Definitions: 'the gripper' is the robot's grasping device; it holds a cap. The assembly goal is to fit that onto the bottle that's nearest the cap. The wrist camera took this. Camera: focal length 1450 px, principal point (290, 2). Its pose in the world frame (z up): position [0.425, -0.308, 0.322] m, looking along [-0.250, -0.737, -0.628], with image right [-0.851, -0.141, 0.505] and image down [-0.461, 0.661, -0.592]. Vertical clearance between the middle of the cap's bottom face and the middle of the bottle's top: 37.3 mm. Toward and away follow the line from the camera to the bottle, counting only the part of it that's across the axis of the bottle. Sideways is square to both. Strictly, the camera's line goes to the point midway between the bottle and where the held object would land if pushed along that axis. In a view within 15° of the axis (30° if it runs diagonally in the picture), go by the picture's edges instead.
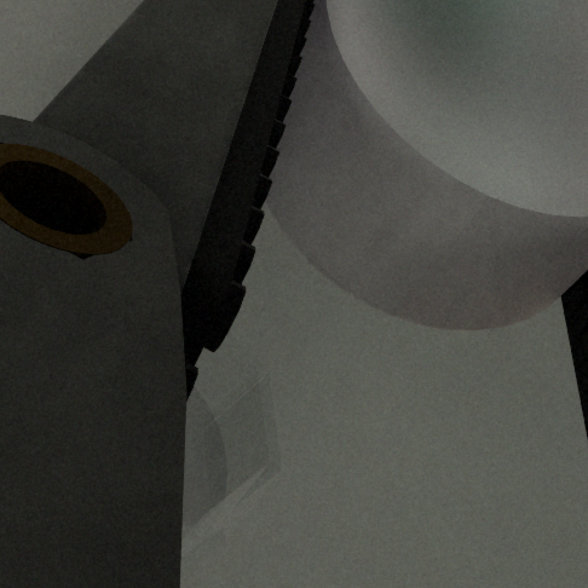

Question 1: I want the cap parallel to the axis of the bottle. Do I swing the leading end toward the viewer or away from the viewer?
Toward

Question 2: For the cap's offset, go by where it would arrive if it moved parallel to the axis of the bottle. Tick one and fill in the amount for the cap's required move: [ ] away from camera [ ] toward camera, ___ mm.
Toward camera, 9.2 mm

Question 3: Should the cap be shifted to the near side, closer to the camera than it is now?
Yes

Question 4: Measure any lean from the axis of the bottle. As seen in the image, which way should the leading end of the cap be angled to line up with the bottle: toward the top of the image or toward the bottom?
top

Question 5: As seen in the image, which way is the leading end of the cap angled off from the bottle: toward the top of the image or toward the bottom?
bottom

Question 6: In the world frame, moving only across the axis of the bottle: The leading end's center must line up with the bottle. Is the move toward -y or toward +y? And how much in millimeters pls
+y, 8.3 mm

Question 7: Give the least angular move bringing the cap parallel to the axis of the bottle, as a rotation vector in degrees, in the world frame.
[2, -8, 0]

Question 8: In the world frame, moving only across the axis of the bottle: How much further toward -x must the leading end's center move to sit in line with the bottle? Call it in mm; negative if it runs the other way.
-4.0

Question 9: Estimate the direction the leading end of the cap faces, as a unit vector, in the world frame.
[-0.14, -0.03, -0.99]
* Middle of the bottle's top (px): (162, 409)
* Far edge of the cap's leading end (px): (499, 86)
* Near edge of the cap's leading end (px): (305, 271)
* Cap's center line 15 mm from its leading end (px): (490, 69)
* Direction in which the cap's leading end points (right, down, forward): [-0.38, 0.63, 0.68]
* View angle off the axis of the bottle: 36°
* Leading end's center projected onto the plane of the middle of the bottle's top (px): (212, 355)
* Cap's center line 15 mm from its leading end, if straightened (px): (512, 75)
